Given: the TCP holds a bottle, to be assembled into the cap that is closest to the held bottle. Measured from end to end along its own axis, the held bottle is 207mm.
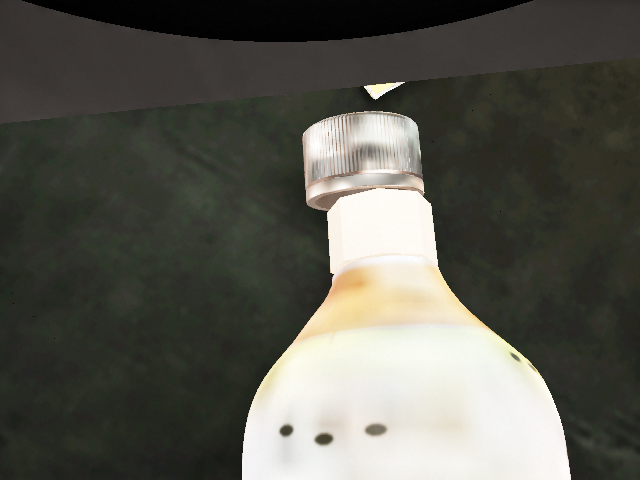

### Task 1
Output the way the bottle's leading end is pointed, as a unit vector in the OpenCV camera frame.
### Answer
[-0.05, -0.95, 0.31]

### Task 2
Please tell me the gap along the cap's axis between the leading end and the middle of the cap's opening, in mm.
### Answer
4.9 mm

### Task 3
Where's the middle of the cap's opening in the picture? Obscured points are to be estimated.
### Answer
(365, 199)

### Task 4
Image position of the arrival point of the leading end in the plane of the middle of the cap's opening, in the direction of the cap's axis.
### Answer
(377, 188)

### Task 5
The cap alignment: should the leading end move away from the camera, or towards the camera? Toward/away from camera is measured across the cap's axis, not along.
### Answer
Away

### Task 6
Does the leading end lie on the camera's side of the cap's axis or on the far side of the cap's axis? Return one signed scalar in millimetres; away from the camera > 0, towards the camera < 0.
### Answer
-11.5

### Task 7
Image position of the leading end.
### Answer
(378, 208)

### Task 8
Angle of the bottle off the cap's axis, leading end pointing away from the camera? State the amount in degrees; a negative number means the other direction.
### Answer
10

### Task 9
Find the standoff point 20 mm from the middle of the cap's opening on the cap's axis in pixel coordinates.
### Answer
(371, 274)

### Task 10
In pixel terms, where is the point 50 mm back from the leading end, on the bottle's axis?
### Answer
(396, 420)
